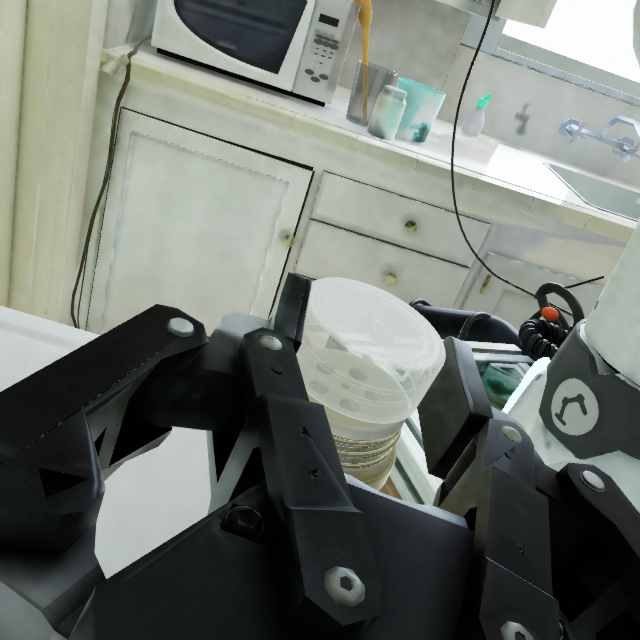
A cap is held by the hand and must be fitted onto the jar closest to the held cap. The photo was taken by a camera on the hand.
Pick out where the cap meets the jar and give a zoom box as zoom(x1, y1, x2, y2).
zoom(210, 210, 440, 440)
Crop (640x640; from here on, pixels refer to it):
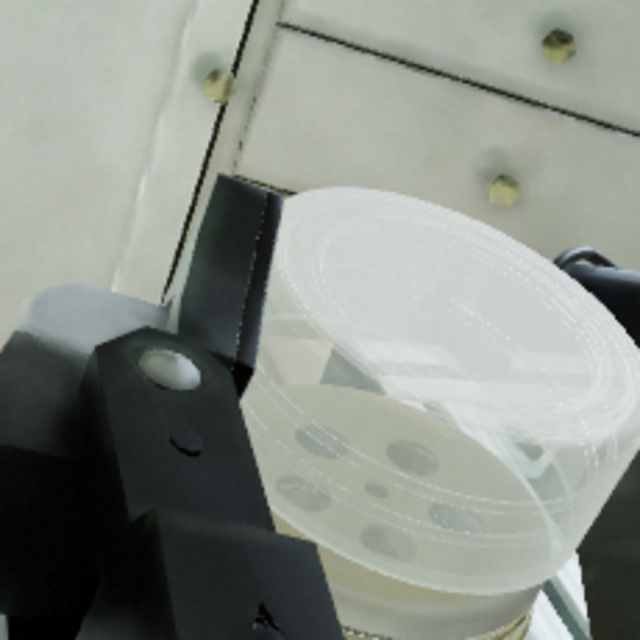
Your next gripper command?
Tilt the cap's top 6° to the left, pivoting on its bottom. Shift the cap 2 mm toward the viewer. Then guide it straight on.
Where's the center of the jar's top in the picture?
(377, 488)
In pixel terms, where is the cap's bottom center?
(389, 443)
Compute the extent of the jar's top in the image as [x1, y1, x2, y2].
[197, 379, 553, 616]
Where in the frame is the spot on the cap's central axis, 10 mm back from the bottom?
(429, 369)
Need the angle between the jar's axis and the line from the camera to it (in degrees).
57
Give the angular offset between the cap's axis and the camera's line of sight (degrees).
59
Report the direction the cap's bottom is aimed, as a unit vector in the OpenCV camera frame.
[-0.38, 0.79, 0.48]
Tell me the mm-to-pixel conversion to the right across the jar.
9.5
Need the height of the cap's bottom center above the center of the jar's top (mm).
5
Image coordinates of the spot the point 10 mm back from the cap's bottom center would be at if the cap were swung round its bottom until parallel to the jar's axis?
(419, 364)
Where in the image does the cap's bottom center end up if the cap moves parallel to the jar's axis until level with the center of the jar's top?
(376, 478)
